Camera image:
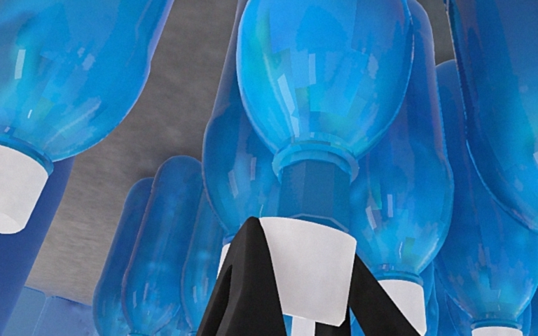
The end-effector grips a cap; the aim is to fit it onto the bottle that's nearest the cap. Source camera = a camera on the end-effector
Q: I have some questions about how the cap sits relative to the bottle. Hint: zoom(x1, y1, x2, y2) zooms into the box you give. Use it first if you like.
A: zoom(160, 116, 380, 336)
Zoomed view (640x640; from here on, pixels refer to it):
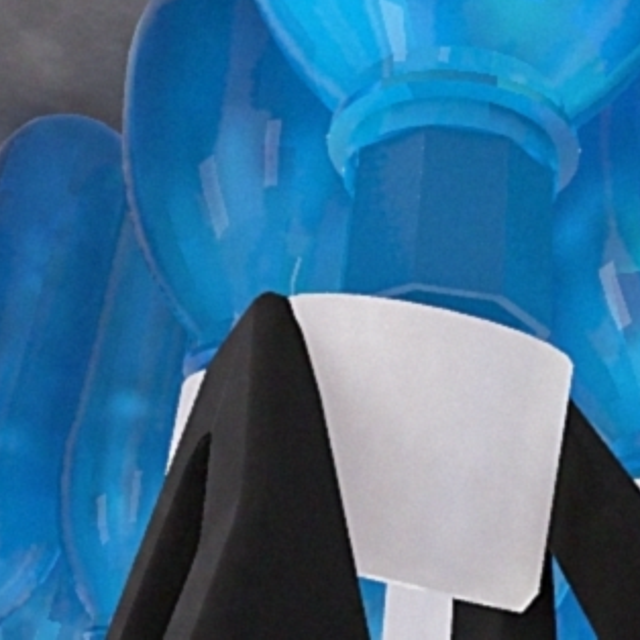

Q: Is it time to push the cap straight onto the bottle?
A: Not yet. Swing the cap's back end 6.7 deg to the right and 13.4 deg nearer to the camera, pivoting on its leading end. Move the cap 2 mm to the right and 13 mm further from the camera. Then guide it straight on.
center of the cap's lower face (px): (422, 338)
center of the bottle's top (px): (439, 334)
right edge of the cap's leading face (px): (572, 369)
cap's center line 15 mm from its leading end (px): (394, 484)
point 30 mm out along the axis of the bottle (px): (421, 603)
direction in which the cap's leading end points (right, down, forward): [0.22, -0.92, 0.32]
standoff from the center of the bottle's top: 7 mm
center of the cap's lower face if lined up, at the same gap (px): (435, 389)
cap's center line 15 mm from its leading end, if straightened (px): (412, 480)
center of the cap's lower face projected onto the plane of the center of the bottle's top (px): (427, 280)
